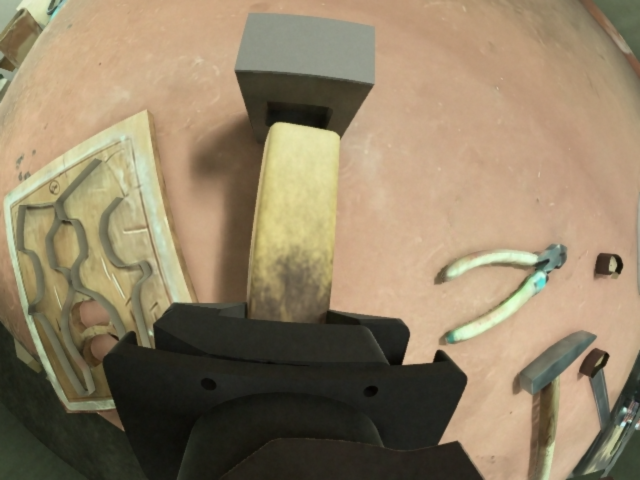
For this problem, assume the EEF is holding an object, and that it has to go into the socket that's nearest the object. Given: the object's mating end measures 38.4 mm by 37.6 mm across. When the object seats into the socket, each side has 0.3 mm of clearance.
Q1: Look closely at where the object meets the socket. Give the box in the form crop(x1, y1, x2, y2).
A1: crop(100, 20, 440, 360)
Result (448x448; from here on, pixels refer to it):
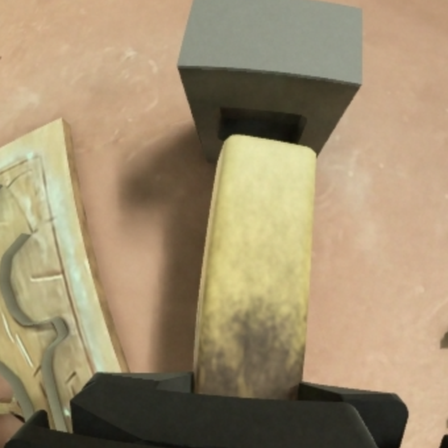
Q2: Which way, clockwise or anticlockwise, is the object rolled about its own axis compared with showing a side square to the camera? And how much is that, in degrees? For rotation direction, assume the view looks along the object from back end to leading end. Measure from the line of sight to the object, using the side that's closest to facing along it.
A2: 10 deg clockwise
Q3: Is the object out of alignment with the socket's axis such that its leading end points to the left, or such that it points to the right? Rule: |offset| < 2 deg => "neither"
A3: neither
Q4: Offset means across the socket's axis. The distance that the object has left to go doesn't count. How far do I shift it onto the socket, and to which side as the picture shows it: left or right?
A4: 3.4 mm to the left
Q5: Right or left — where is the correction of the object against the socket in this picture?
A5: Left
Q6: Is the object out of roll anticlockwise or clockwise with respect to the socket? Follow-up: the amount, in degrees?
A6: 9 deg clockwise
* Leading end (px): (264, 153)
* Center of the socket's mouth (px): (258, 129)
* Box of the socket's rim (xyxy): [211, 106, 309, 148]
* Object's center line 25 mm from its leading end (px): (258, 209)
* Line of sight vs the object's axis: 70 deg
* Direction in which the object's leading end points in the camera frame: [0.09, -1.00, 0.00]
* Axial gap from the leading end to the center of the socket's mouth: 11.6 mm
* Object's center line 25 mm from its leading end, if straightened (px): (258, 210)
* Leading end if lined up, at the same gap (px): (256, 153)
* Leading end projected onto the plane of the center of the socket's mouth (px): (266, 129)
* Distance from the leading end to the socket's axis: 3.5 mm
